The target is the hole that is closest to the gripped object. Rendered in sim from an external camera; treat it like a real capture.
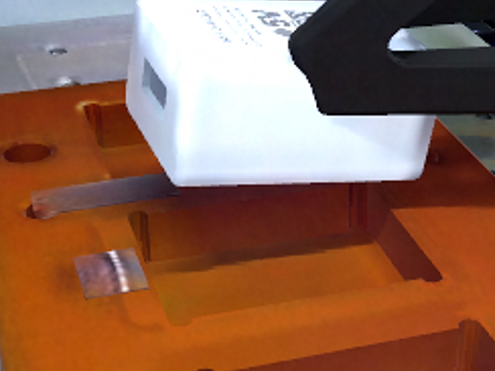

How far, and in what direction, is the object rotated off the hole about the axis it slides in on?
4 degrees counterclockwise

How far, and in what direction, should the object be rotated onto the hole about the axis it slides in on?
4 degrees clockwise

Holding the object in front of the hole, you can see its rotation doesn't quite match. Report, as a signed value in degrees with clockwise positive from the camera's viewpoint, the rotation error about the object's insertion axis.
-4 degrees

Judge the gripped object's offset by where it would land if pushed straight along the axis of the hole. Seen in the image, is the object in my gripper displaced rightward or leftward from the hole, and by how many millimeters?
Leftward, 2 mm

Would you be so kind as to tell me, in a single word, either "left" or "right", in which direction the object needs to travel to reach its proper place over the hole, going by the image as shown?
right

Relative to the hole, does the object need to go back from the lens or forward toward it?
Forward toward the lens, 17 mm.

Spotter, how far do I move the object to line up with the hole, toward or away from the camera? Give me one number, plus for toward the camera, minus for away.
+17 mm

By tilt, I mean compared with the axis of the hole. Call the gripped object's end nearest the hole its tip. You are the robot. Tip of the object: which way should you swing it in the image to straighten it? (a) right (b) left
a

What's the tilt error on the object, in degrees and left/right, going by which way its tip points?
10° left
